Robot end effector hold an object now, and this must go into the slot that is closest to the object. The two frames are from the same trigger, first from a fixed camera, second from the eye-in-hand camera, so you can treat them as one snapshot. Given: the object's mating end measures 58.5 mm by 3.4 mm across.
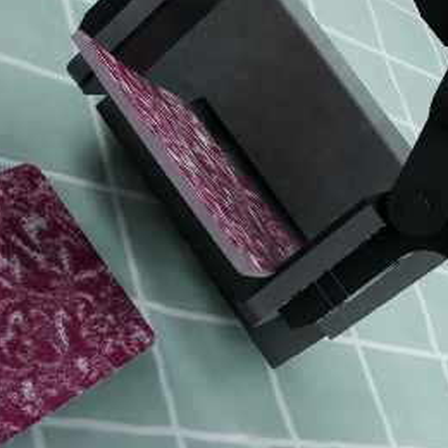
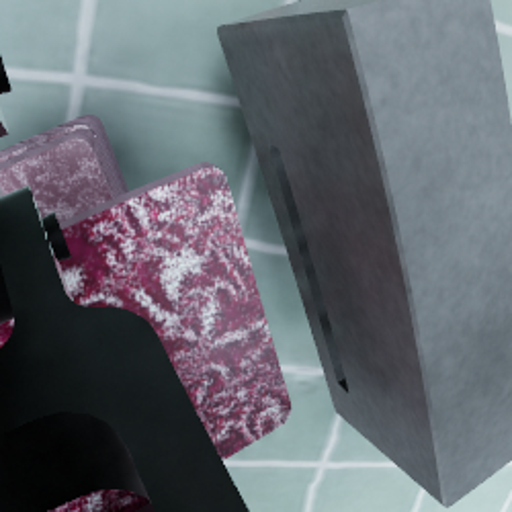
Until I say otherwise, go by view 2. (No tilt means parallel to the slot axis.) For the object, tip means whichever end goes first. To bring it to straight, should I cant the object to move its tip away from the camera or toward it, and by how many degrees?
Tip toward the camera, 11°
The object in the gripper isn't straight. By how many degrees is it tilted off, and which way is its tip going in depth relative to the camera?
11°, tip away from the camera
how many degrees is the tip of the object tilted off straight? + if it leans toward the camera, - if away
-11°
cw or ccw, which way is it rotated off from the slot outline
ccw
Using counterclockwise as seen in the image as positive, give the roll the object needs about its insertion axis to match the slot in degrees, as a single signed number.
-3
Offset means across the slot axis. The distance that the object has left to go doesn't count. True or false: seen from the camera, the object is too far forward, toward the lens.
True
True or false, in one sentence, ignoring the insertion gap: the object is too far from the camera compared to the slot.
False, it is not too far from the camera.
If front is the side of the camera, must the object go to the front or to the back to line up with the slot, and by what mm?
To the back, 1.6 mm.
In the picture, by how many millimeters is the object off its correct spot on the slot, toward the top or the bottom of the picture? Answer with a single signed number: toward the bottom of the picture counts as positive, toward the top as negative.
-1.8 mm
